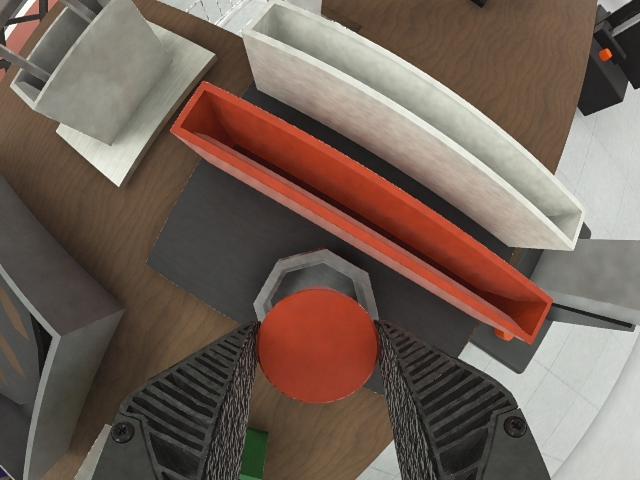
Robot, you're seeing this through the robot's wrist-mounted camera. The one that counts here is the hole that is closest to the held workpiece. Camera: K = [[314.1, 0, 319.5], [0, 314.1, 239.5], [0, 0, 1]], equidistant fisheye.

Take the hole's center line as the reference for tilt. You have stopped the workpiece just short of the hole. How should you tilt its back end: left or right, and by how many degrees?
Right, 3°
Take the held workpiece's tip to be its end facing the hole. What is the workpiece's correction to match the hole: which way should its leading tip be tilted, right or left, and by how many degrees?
Left, 3 degrees
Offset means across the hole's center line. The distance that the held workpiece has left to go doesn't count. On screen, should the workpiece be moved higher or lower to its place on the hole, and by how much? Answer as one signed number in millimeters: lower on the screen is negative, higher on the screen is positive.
+2 mm
